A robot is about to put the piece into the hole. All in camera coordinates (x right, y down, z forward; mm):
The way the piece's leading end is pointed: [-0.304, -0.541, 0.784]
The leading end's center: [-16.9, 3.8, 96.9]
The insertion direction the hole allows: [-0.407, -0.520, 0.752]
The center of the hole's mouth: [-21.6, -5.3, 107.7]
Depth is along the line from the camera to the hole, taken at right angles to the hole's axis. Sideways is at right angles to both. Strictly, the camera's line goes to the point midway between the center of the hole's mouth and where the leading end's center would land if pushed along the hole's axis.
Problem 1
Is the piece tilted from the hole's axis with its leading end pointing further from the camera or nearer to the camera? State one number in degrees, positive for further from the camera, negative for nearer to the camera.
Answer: 2
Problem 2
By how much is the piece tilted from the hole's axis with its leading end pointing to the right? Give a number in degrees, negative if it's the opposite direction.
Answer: 6
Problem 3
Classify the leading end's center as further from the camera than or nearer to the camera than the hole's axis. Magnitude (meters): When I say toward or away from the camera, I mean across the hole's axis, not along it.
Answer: further, 0.0009 m
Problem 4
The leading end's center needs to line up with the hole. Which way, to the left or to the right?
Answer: right
